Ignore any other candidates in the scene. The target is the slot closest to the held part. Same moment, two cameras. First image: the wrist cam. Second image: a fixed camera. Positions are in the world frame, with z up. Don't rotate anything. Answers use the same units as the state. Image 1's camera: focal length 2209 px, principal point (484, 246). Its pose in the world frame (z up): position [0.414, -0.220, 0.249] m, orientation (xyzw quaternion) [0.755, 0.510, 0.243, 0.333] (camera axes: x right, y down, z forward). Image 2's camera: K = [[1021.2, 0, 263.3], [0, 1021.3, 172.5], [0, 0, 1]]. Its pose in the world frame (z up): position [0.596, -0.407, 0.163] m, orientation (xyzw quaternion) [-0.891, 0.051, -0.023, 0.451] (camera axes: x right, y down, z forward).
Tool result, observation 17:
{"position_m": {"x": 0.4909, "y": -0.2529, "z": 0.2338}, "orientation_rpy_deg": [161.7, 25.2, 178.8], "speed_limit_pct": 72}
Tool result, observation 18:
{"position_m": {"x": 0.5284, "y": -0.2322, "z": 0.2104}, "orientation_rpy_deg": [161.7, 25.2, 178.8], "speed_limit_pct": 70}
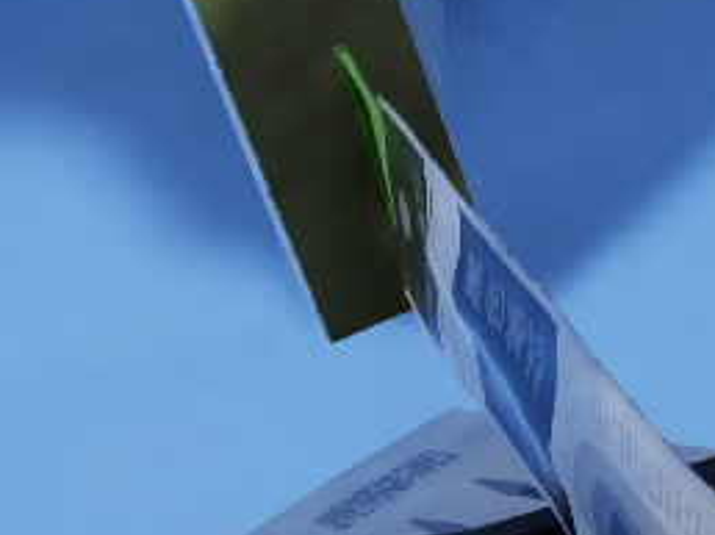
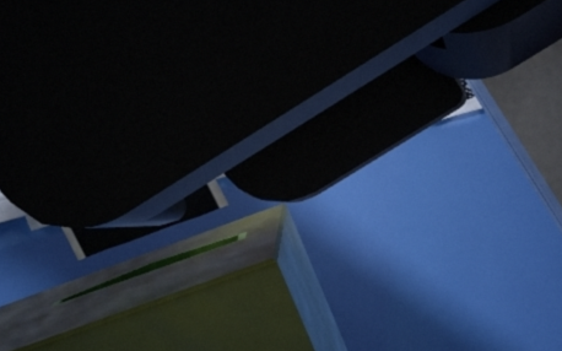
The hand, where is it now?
{"x": 0.5284, "y": -0.2322, "z": 0.2104}
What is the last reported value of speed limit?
70%
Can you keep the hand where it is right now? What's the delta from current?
{"x": 0.0000, "y": 0.0000, "z": 0.0000}
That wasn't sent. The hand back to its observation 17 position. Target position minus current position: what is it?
{"x": -0.0375, "y": -0.0207, "z": 0.0234}
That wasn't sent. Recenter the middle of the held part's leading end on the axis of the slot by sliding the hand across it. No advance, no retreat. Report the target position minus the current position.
{"x": -0.0025, "y": 0.0016, "z": -0.0017}
